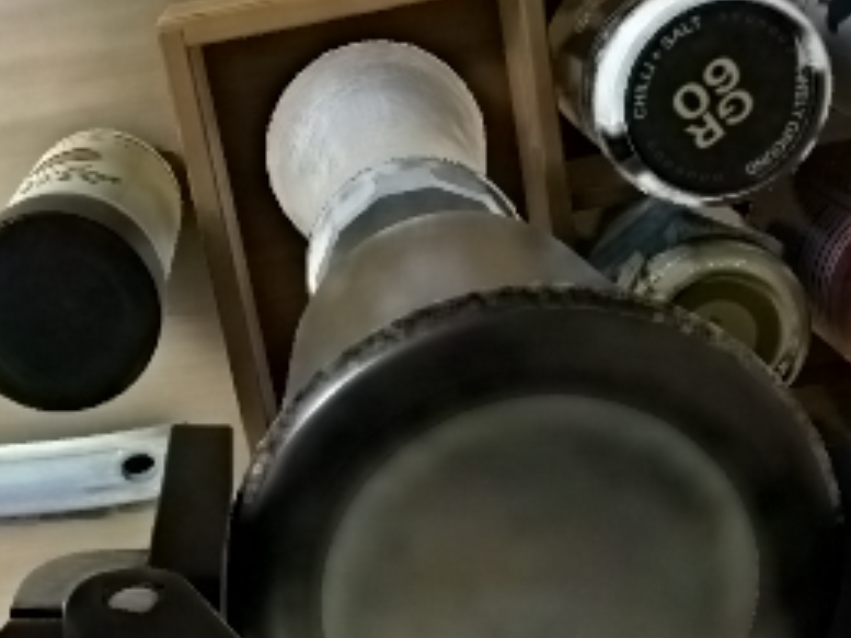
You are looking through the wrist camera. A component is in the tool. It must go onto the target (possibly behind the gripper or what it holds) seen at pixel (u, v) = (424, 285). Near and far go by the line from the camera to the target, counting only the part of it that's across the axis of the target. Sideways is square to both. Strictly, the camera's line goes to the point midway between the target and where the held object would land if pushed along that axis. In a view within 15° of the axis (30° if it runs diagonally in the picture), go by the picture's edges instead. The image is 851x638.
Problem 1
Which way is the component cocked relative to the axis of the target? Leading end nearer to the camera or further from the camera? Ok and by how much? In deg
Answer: Nearer, 1°
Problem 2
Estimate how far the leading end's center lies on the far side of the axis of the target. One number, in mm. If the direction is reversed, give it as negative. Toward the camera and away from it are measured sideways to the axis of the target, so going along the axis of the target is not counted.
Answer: -12
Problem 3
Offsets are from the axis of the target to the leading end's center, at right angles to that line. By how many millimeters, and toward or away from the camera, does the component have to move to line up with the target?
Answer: 12 mm away from the camera.
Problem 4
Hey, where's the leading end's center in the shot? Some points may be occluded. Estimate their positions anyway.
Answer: (455, 370)
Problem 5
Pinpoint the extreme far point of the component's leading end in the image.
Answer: (506, 509)
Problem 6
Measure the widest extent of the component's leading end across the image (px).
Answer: 334 px
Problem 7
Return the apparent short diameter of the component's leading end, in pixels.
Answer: 306 px
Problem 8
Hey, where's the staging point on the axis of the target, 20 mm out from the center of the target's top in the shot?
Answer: (435, 315)
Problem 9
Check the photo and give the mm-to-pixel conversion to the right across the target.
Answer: 5.0
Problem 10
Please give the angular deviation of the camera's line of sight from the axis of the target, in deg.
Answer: 18°
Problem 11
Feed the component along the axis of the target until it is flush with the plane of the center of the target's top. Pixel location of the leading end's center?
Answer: (405, 231)
